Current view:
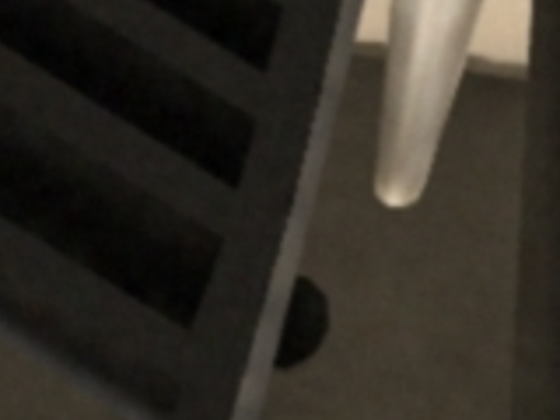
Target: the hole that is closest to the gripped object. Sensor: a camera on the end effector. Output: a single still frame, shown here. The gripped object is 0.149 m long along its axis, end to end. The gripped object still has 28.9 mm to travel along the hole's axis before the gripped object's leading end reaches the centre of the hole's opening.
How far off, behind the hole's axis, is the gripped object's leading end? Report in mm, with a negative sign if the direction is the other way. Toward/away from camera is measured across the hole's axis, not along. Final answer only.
3.4
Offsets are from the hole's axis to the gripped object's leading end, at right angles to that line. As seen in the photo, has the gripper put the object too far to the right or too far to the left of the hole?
It has put it too far to the right.
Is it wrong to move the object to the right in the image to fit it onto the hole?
Yes
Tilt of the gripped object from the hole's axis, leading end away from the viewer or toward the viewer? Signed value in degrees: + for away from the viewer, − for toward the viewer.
0
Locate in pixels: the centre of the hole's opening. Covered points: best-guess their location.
(282, 320)
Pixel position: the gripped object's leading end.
(398, 183)
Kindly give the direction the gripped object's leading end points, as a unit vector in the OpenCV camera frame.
[-0.16, 0.54, 0.83]
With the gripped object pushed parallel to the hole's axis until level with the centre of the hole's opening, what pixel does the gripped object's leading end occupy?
(373, 297)
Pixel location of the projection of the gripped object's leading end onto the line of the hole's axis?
(291, 208)
